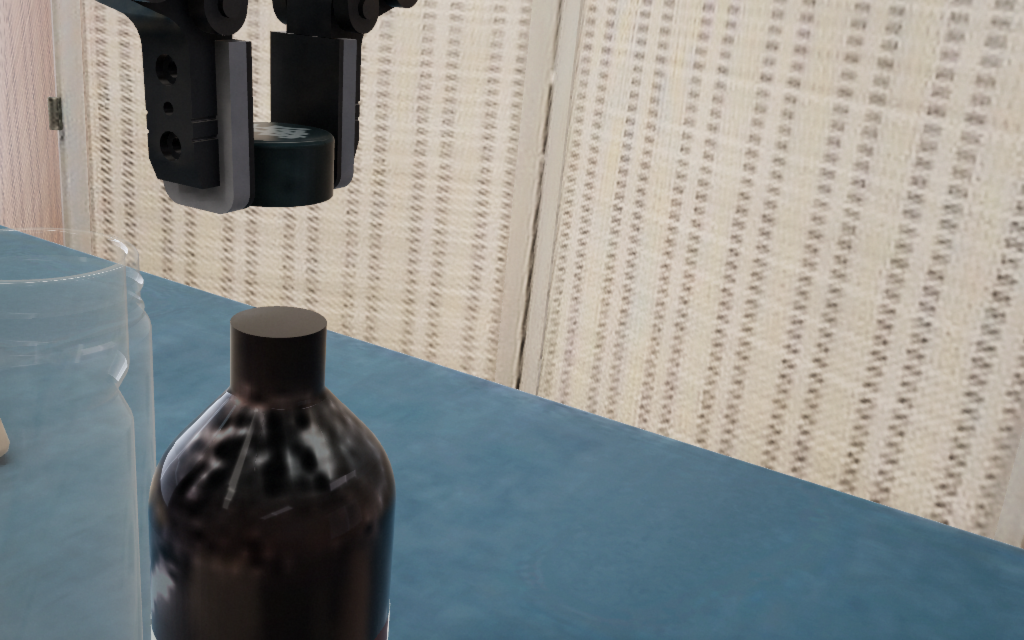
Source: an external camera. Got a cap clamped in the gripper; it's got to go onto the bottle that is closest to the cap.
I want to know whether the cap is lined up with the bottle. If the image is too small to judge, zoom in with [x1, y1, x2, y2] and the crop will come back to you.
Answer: [120, 30, 440, 350]
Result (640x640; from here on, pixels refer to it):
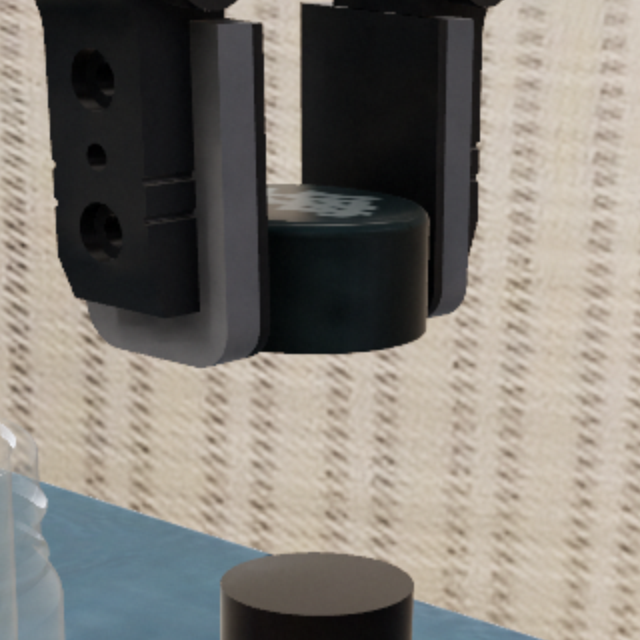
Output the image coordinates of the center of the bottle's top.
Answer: (318, 582)
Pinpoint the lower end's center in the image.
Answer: (302, 326)
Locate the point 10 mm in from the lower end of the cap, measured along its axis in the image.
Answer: (301, 244)
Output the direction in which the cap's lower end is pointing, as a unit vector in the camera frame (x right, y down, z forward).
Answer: [-0.08, 0.94, 0.34]
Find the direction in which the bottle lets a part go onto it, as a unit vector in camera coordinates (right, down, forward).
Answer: [-0.09, 0.94, 0.32]
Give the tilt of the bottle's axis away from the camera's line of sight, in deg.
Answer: 70
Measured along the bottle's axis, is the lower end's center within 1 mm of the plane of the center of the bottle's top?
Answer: no
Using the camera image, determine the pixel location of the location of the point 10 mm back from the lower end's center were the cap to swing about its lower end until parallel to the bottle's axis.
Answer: (303, 243)
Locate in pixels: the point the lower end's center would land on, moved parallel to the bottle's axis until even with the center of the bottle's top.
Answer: (299, 582)
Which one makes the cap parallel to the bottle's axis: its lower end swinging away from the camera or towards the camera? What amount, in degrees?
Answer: 1° towards
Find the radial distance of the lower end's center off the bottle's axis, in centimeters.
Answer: 0.23
